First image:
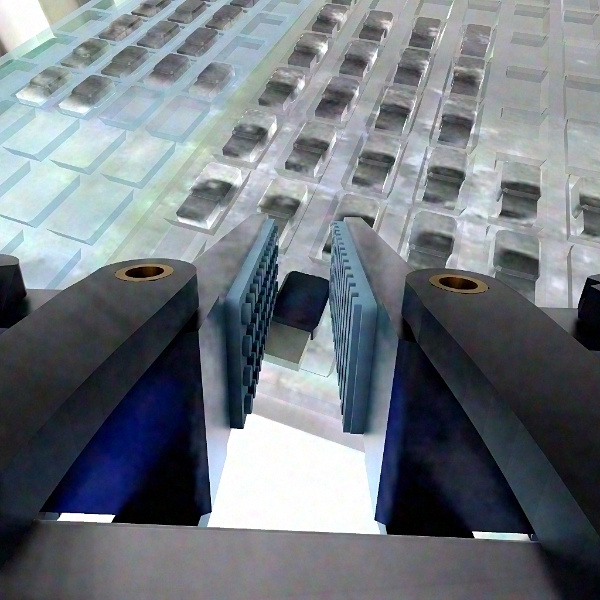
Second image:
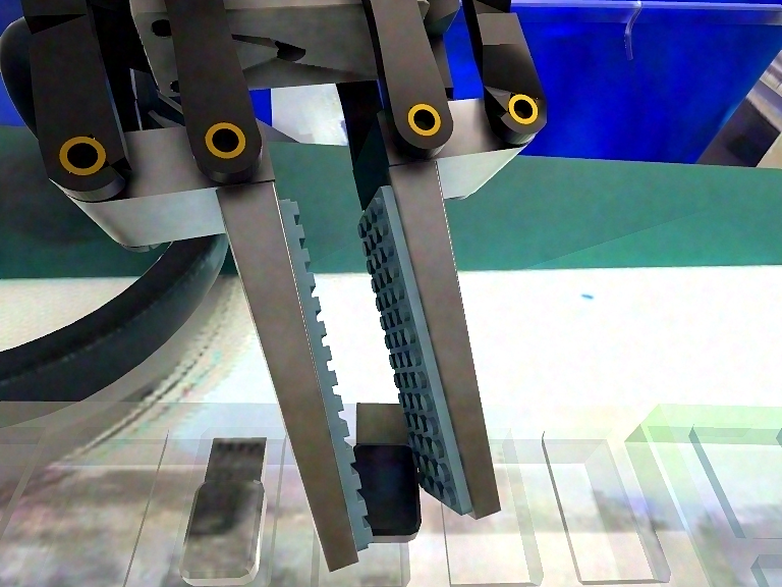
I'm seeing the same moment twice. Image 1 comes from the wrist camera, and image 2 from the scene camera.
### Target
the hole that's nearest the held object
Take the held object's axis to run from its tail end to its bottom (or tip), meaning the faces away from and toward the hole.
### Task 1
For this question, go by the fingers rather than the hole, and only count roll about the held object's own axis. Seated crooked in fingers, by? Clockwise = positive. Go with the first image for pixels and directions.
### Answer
+17.3°
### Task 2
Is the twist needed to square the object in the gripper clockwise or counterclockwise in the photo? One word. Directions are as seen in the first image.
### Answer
counterclockwise
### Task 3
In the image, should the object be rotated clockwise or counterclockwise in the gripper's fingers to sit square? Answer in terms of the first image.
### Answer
counterclockwise
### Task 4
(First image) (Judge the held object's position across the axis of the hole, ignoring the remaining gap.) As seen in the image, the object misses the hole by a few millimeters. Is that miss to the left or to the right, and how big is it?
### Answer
To the left, 6.0 mm
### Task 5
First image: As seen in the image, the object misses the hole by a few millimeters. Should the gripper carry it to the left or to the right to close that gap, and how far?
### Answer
To the right, 6.0 mm
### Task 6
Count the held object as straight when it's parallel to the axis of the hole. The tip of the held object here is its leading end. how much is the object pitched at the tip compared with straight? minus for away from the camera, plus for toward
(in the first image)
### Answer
+2.5°
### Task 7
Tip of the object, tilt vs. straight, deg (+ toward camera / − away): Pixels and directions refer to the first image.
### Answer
2.5°
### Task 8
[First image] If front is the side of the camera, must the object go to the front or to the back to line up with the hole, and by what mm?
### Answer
To the back, 3.6 mm.
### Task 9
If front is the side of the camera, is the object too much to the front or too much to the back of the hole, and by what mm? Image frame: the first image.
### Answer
Too much to the front, 3.6 mm.
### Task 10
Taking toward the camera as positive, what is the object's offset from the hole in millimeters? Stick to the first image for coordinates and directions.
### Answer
3.6 mm
